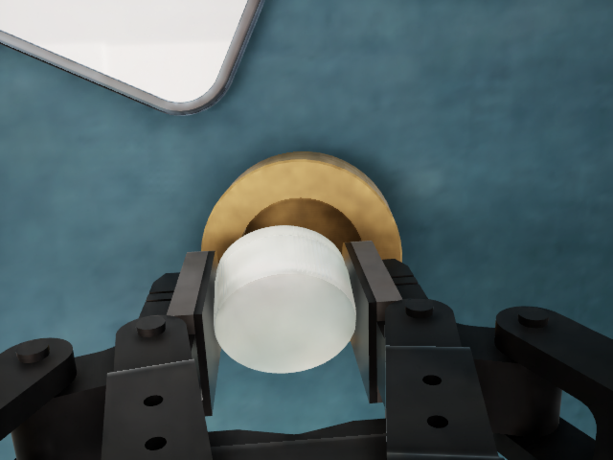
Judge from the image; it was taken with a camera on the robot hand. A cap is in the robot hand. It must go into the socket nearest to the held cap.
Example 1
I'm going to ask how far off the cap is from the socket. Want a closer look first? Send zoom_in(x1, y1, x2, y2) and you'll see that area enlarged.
zoom_in(110, 90, 430, 410)
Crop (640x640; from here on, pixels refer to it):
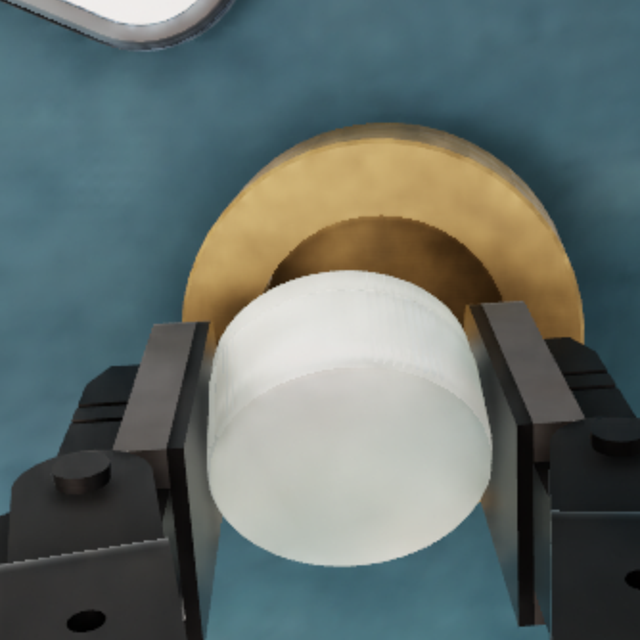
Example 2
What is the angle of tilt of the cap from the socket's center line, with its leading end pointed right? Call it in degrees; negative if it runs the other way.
-11
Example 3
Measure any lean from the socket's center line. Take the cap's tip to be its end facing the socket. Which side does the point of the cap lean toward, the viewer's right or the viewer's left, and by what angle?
The viewer's left, 11°
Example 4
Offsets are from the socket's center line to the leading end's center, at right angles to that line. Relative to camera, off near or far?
Far
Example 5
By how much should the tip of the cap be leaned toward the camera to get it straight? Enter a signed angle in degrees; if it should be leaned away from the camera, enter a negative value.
-22°
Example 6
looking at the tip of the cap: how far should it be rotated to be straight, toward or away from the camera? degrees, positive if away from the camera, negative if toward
+22°
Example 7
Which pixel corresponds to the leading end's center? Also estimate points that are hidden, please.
(342, 372)
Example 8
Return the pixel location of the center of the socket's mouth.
(381, 340)
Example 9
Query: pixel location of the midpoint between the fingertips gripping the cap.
(345, 408)
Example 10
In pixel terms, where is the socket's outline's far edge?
(358, 457)
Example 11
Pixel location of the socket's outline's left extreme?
(256, 315)
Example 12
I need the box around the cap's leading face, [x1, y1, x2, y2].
[211, 269, 470, 464]
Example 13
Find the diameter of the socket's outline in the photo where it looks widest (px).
255 px
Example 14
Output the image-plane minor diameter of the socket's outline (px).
242 px
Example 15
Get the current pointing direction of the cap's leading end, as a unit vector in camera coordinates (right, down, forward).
[-0.09, -0.61, 0.79]
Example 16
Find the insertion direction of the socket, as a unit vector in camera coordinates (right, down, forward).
[0.04, -0.24, 0.97]
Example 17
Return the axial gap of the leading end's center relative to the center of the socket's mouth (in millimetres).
13 mm
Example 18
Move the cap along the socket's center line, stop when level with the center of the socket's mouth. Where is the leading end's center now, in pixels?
(350, 340)
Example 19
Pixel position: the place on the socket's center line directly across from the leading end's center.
(376, 372)
